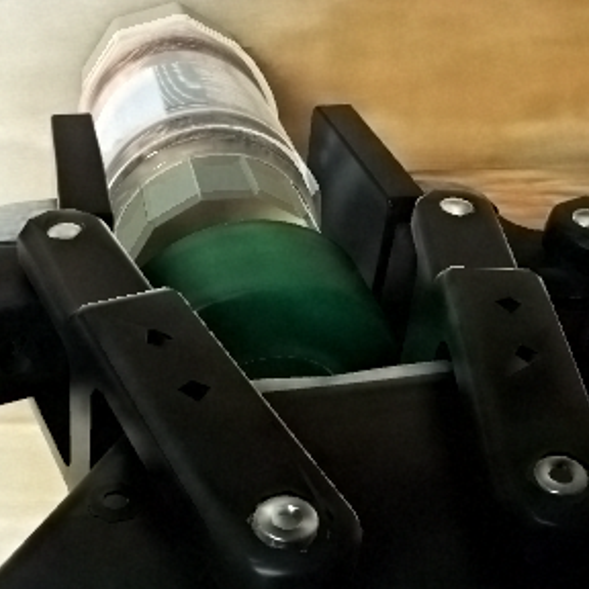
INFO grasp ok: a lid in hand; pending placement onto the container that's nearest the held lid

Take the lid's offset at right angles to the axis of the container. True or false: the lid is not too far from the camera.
False

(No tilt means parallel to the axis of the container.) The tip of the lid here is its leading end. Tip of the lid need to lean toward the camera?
No
